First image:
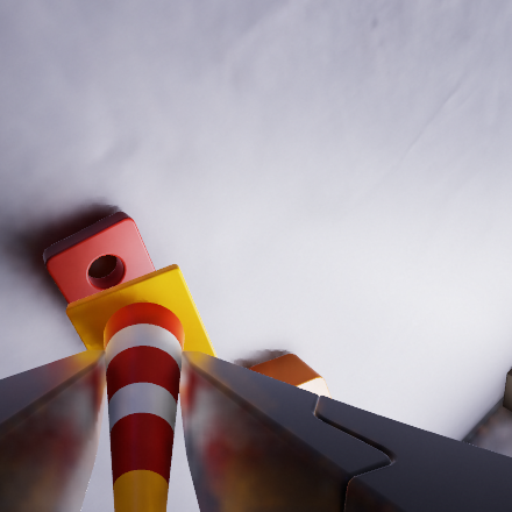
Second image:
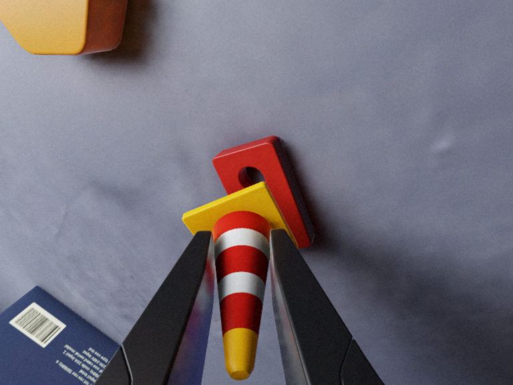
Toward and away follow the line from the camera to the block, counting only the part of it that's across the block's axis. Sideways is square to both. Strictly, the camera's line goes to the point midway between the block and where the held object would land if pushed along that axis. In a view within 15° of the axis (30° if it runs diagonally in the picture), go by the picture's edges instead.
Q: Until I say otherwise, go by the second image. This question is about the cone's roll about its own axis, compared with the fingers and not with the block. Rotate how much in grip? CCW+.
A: -24°

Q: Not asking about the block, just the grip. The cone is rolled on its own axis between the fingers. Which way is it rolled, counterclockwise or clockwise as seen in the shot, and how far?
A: Counterclockwise, 24°

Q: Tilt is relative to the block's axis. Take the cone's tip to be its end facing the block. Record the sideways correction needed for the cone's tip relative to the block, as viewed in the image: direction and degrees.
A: Right, 20°

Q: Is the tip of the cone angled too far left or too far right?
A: Too far left

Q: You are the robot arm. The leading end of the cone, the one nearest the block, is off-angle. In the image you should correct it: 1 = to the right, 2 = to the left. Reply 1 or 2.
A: 1
